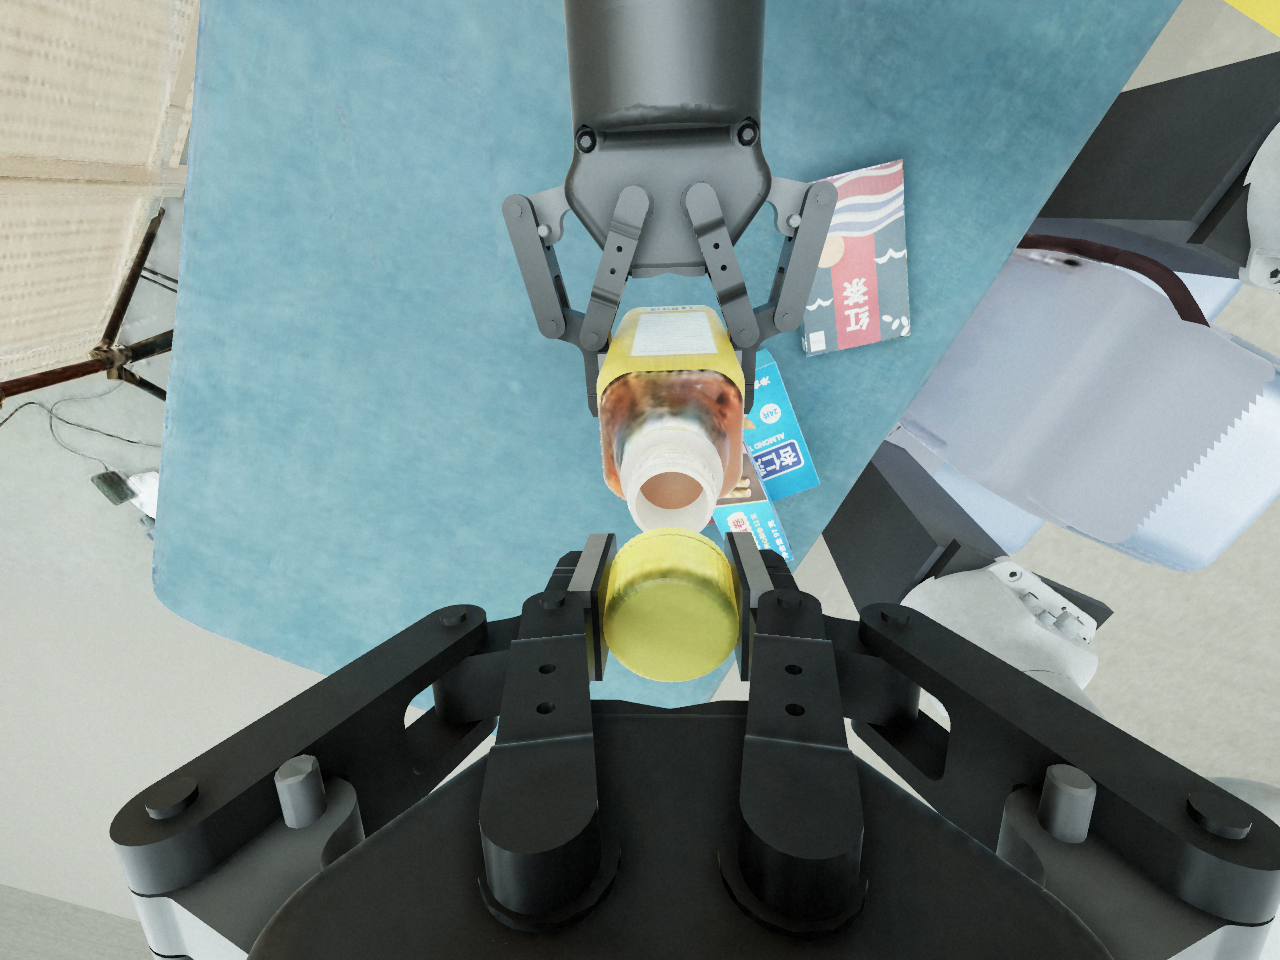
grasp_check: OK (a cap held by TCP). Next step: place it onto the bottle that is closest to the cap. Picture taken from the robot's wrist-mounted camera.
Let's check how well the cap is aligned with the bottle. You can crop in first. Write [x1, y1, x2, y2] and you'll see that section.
[580, 430, 820, 670]
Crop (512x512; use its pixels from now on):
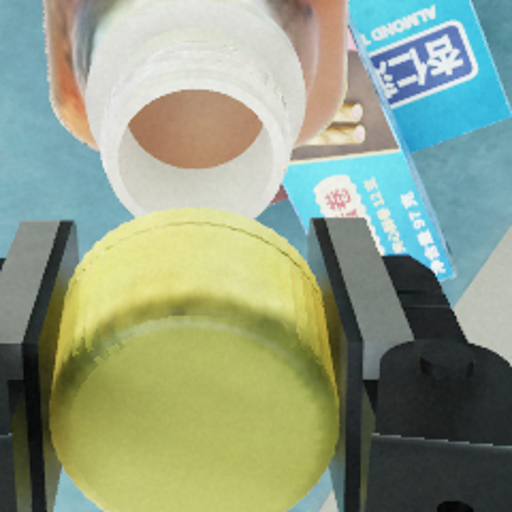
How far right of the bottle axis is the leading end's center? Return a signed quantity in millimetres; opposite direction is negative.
-0.3
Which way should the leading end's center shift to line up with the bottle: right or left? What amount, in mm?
right, 0.3 mm
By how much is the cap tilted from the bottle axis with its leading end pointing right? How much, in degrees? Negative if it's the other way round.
0
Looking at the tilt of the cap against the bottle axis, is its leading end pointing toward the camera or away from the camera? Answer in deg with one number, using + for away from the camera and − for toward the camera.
0
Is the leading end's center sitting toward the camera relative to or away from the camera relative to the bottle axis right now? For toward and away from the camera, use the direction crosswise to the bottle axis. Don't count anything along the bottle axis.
away
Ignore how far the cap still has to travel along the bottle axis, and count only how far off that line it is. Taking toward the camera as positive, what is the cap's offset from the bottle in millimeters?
-6.0 mm
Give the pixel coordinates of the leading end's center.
[193, 316]
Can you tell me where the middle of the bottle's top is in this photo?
[195, 160]
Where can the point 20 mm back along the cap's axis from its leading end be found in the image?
[193, 426]
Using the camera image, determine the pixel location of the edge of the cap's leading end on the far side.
[192, 420]
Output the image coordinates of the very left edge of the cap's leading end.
[63, 315]
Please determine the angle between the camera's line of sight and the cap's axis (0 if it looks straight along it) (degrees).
35°
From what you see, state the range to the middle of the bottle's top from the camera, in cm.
17.2 cm
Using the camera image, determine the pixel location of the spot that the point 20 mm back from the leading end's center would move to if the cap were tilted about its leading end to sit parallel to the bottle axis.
[192, 426]
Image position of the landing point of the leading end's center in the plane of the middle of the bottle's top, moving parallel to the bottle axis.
[193, 198]
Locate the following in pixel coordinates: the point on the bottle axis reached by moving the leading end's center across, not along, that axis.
[195, 273]
